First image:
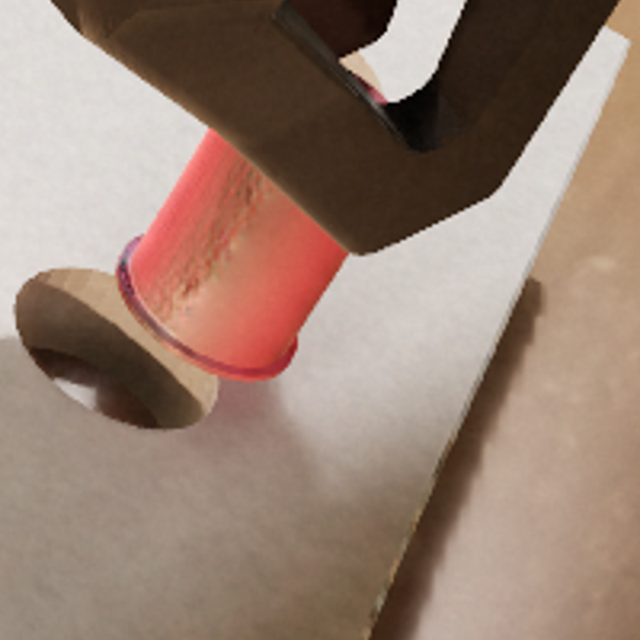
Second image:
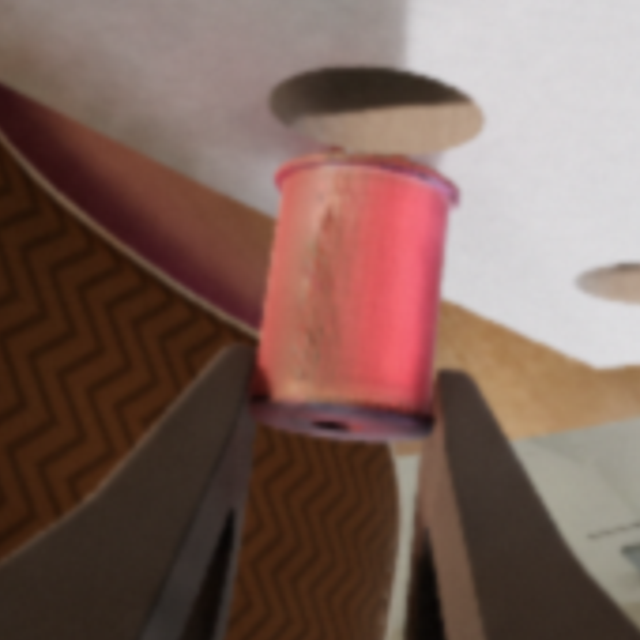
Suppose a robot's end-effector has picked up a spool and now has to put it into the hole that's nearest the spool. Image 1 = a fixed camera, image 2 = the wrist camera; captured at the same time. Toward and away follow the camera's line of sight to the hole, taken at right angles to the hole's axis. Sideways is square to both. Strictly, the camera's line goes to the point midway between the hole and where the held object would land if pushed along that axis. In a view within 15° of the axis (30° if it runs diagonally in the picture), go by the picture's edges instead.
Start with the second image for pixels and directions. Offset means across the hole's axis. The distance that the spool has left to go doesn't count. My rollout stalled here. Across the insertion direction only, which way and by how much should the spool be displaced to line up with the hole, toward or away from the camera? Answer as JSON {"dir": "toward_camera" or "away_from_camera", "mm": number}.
{"dir": "toward_camera", "mm": 7.5}
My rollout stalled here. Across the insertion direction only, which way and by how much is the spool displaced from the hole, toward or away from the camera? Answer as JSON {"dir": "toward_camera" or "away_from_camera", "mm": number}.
{"dir": "away_from_camera", "mm": 7.5}
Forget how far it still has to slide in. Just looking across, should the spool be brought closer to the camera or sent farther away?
closer
